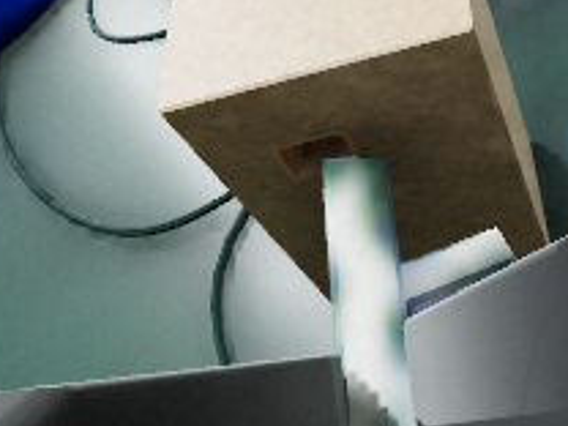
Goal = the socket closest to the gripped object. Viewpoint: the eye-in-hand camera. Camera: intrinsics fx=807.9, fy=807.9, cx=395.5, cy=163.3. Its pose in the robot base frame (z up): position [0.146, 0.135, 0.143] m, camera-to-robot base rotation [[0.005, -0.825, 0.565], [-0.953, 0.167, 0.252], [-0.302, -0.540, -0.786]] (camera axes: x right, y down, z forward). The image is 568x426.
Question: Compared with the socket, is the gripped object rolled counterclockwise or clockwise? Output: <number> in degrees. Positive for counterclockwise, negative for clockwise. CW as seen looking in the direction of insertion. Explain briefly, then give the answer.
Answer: Across its leading end, its midline runs from [323, 166] to [385, 166]
Matched to the socket, that would run from [325, 173] to [384, 160]
So it's rolled about 22° clockwise
So: -22
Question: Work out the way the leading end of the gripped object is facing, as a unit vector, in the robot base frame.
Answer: [1.00, 0.06, 0.01]
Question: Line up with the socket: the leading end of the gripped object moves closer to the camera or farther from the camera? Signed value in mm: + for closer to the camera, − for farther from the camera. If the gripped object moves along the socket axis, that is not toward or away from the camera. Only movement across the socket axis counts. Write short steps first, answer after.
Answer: Leading end at [354, 166], socket at [317, 156]
Gap along the axis ≈ 4.2 mm
Pushed straight in, it lands at [353, 143]
Its miss has a component of 12.0 px closer to the camera
Scale that way ≈ 4.02 px/mm
Offset = 12.0 / 4.02 = 3.0 mm
So: -3.0
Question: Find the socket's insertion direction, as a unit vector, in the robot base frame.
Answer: [1.00, 0.07, 0.00]
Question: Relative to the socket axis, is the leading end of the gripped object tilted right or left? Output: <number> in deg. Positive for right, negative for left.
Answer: 0
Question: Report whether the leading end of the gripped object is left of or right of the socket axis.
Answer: Right
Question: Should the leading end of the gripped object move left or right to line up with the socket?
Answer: Left
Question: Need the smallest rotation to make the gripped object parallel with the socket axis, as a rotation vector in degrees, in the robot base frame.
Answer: [0, 0, 1]
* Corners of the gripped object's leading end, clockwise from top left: [323, 152], [387, 152], [384, 180], [323, 180]
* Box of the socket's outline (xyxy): [275, 133, 358, 177]
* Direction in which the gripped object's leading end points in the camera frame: [-0.06, -0.82, 0.57]
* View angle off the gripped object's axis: 55°
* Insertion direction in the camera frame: [-0.06, -0.81, 0.58]
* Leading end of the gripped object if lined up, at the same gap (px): [317, 179]
